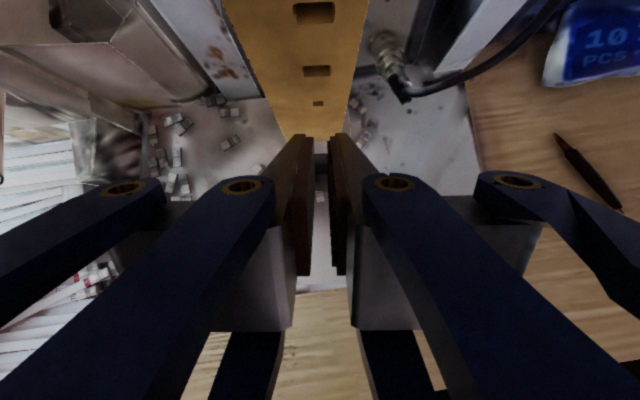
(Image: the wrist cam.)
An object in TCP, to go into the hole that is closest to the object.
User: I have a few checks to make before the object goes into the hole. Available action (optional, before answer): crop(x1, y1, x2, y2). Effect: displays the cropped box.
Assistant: crop(230, 40, 430, 240)
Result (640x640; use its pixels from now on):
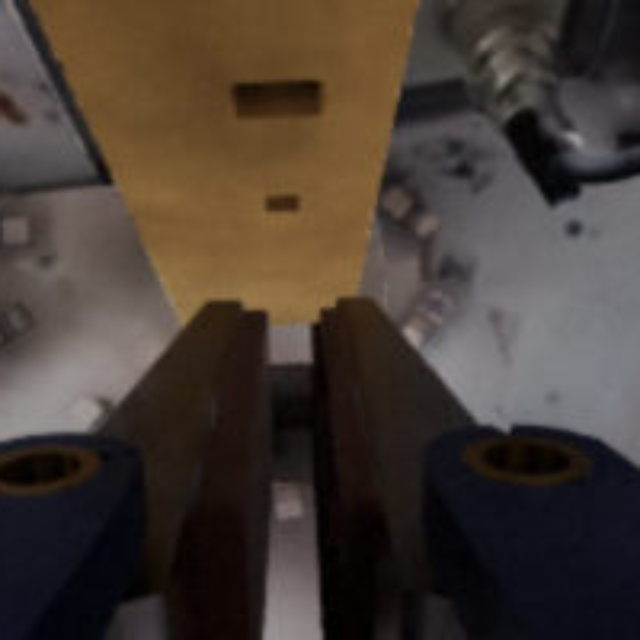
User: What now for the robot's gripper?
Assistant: Tilt the object's tail end 4° toward the viewer, pivoting on its leading end. Shift the object 3.2 mm toward the viewer. Then guide it straight in.
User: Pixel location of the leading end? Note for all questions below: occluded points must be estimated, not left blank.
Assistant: [288, 364]
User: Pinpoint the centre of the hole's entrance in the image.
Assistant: [277, 100]
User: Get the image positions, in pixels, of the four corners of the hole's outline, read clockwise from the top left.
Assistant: [226, 84], [327, 79], [325, 115], [231, 119]
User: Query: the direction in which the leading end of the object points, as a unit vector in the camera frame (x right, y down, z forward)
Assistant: [-0.04, -1.00, 0.00]
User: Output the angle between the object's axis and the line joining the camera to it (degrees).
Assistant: 80
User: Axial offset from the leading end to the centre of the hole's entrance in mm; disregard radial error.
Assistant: 33.3 mm
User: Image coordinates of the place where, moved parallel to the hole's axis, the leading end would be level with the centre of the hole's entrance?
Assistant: [278, 114]
